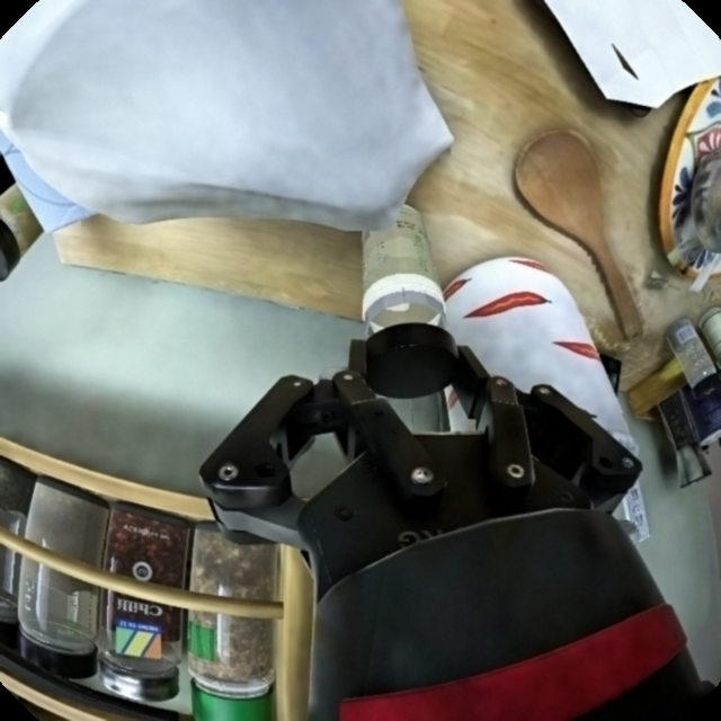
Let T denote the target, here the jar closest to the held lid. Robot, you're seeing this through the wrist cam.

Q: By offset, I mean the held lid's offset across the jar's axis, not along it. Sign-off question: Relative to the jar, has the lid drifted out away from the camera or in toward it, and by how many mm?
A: Out away from the camera, 1.9 mm
